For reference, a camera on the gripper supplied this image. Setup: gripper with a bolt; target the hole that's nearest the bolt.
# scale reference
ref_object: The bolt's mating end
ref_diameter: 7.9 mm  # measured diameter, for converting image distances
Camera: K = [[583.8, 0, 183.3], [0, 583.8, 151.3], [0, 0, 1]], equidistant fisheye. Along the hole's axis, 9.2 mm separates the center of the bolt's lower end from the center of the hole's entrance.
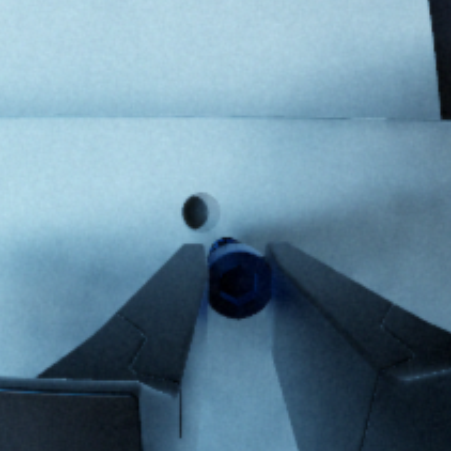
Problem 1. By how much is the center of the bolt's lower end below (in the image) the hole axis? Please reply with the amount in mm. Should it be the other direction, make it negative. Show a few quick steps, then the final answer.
Leading end at [226, 254], hole at [201, 212]
Gap along the axis ≈ 9.2 mm
Pushed straight in, it lands at [217, 252]
Its miss has a component of 40.2 px toward the bottom of the picture
Scale that way ≈ 4.27 px/mm
Offset = 40.2 / 4.27 = 9.4 mm
Answer: 9.4
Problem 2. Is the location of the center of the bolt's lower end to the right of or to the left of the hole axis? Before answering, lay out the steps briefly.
Leading end at [226, 254], hole at [201, 212]
Gap along the axis ≈ 9.2 mm
Pushed straight in, it lands at [217, 252]
Its miss has a component of 15.4 px to the right
Scale that way ≈ 4.19 px/mm
Offset = 15.4 / 4.19 = 3.7 mm
Answer: right
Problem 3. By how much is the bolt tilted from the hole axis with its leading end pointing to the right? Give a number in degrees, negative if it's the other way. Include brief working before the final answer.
Leading end at [226, 254]
20 mm back along its center line: [234, 275]
If it were straight, that would be at [251, 260]
The difference has a component of 16.0 px to the left
At about 5.21 px/mm, that's 16.0 / 5.21 = 3.1 mm
Its back end leans asin(3.1 / 20) = 9° that way, so its leading end points to the right
Answer: 9
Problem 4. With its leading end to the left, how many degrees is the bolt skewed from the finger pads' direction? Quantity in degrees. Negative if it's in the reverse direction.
0
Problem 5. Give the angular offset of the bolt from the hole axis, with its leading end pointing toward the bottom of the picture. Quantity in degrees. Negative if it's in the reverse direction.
-8
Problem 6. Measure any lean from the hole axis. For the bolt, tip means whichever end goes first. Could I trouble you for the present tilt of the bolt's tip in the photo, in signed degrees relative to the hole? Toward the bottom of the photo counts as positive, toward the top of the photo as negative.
-8°
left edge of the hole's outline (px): [182, 212]
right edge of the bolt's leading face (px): [244, 254]
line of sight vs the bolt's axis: 12 degrees
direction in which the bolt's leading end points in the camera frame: [-0.01, -0.02, 1.00]
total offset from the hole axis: 10.1 mm
